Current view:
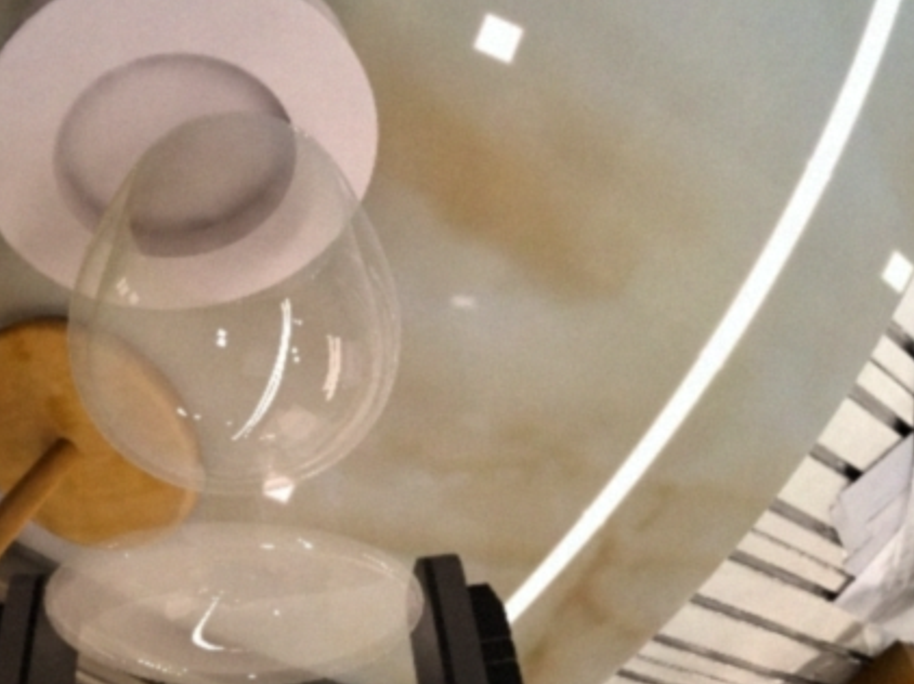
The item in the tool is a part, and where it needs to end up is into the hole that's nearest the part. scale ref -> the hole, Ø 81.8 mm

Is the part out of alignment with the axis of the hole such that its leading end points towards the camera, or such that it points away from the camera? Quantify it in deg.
8 degrees away
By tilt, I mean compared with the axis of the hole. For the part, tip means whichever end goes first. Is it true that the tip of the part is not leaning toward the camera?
Yes
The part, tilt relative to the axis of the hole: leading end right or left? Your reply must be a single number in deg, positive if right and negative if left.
+6
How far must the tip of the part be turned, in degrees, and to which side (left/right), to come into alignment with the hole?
6 degrees, left
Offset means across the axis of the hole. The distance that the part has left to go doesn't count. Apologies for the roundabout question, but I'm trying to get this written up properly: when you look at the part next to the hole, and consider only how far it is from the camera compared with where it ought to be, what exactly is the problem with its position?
It's too far from the camera
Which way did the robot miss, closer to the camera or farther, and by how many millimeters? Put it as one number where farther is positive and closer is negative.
+11.7 mm
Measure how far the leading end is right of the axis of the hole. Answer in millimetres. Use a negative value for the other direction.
+18.2
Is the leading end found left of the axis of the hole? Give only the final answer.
no
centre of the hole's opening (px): (174, 165)
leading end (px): (235, 215)
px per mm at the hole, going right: 3.0
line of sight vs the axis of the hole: 32 degrees
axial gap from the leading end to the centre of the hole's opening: 16.3 mm
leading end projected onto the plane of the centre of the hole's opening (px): (231, 187)
